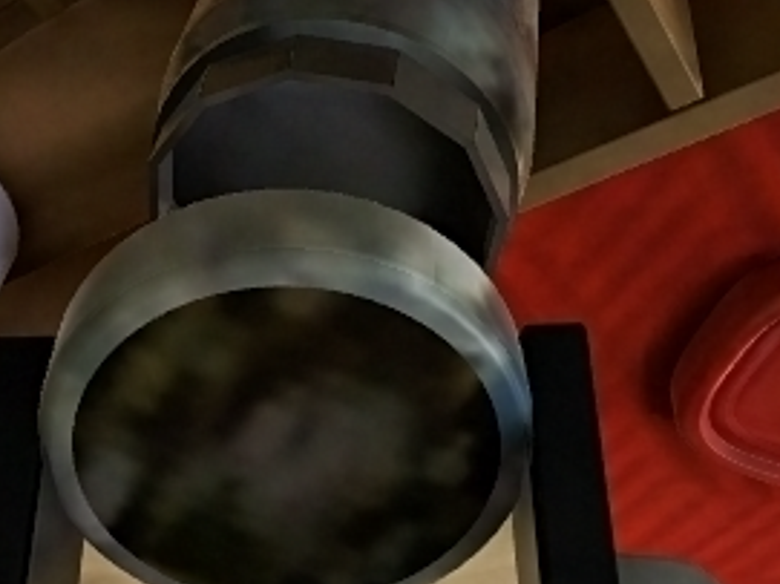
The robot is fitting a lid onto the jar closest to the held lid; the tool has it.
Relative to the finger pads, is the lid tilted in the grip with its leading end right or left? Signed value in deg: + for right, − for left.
-1
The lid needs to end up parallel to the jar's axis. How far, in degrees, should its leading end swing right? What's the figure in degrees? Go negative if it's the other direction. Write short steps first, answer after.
Leading end at (289, 390)
10 mm back along its center line: (288, 449)
If it were straight, that would be at (275, 457)
The difference has a component of 11.8 px right
At about 9.11 px/mm, that's 11.8 / 9.11 = 1.3 mm
Its back end leans asin(1.3 / 10) = 7° that way, so its leading end points left
Answer: 7
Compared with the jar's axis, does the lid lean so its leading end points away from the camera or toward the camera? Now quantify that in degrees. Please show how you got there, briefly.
If it were straight, the lid would be seen about 49° from end-on
It's seen about 41° from end-on
Its back end leans 49 - 41 = 8° toward the camera, so its leading end points away from the camera
Answer: 8 deg away
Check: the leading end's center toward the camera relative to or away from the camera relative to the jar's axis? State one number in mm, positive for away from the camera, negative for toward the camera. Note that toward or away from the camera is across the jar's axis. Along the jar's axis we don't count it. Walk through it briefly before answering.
Leading end at (289, 390), jar at (323, 227)
Gap along the axis ≈ 29.2 mm
Pushed straight on, it lands at (325, 228)
Its miss has a component of 1.3 px away from the camera
Scale that way ≈ 5.68 px/mm
Offset = 1.3 / 5.68 = 0.2 mm
Answer: 0.2
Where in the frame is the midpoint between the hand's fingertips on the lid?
(292, 342)
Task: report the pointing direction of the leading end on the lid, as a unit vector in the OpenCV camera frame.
[0.00, -0.60, 0.80]
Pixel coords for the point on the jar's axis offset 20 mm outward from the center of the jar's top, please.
(300, 332)
